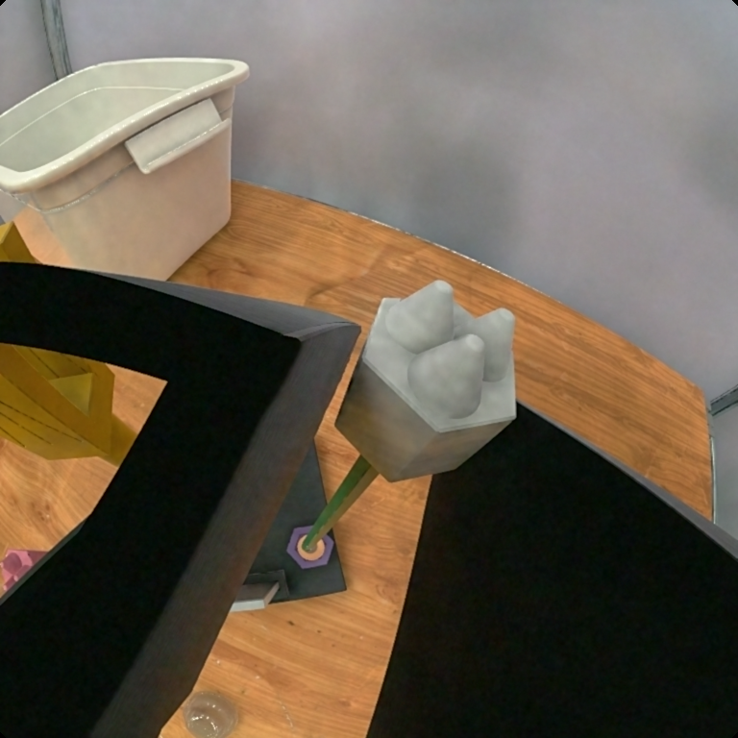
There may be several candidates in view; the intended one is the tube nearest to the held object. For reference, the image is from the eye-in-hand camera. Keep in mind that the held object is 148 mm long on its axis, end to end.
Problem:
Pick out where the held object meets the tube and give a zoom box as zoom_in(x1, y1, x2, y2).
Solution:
zoom_in(250, 500, 350, 600)
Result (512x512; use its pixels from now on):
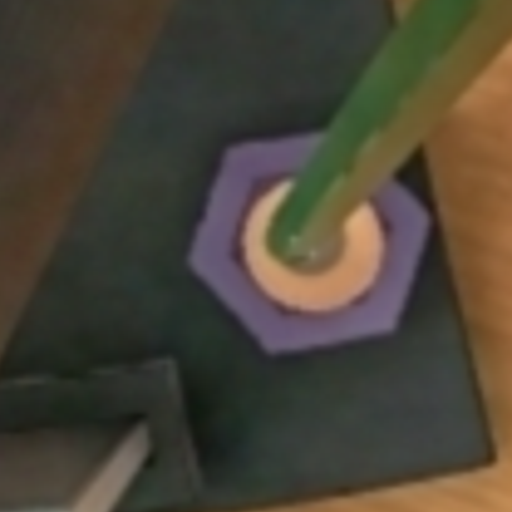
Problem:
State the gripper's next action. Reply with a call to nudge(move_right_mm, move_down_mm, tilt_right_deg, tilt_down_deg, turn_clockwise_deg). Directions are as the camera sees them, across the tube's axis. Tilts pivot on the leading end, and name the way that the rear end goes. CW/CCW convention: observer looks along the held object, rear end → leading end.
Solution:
nudge(2.5, -0.1, -6, 9, 0)
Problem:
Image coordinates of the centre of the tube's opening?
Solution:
(313, 244)
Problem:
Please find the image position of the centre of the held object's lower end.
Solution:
(286, 243)
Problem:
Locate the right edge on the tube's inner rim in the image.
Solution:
(371, 246)
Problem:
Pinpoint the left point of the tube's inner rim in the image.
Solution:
(255, 240)
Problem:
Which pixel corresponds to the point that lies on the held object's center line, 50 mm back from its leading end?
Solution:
(373, 134)
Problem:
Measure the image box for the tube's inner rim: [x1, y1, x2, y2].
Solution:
[255, 188, 371, 299]
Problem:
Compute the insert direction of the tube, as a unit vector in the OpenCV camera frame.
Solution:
[-0.17, 0.47, 0.87]
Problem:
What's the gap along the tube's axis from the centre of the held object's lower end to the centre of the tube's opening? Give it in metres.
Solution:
Hard to tell from nearly end-on: probably 0.000 to 0.012 m. A side view would help.
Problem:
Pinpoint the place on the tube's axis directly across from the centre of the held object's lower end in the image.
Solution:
(314, 244)
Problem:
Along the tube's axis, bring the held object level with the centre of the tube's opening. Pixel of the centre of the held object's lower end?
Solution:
(286, 243)
